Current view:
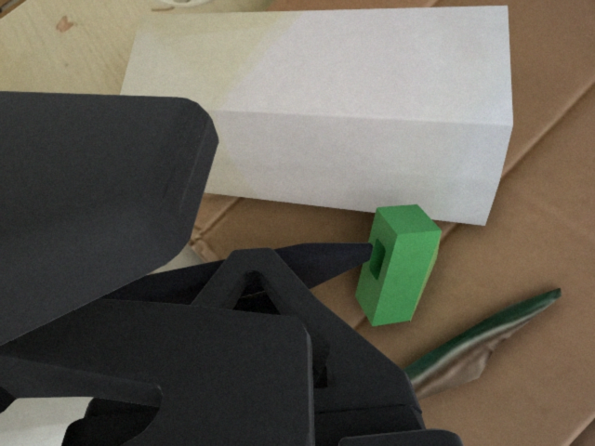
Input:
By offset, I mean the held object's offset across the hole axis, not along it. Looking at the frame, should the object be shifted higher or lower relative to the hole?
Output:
Lower
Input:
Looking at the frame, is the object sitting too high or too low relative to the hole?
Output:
Too high
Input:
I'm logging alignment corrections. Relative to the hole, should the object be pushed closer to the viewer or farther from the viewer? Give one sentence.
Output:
It should be pushed farther from the viewer.
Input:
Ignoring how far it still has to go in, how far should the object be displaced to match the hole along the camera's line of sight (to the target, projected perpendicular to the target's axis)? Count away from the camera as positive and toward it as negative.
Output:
+1.6 mm
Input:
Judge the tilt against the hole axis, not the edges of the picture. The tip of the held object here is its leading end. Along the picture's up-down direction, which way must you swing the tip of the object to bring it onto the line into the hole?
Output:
Downward
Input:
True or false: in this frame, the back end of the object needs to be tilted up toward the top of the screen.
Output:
True
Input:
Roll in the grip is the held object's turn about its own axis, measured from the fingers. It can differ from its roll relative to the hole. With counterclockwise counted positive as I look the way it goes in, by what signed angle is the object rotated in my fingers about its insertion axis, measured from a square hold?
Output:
-8°
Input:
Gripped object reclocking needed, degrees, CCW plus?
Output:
+8°
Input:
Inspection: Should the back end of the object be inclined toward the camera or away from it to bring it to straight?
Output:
The back end should be inclined 4° toward the camera.
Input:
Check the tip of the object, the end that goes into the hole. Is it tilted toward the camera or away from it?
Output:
Toward the camera
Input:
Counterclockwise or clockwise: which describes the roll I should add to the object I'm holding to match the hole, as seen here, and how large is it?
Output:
Counterclockwise, 9°.
